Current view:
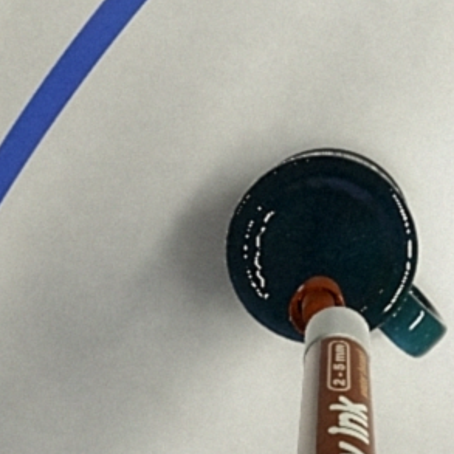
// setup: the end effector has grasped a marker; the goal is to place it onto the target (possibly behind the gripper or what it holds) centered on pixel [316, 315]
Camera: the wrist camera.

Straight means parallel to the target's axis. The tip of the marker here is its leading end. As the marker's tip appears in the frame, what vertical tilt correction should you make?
Tip tilted down
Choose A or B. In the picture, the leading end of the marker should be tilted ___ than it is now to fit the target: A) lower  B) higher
A
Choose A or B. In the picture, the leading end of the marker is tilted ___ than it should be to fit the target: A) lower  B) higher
B
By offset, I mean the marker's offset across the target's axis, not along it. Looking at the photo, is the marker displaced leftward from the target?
No
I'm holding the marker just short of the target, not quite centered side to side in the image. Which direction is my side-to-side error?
Rightward.
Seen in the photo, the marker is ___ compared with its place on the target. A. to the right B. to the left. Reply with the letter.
A
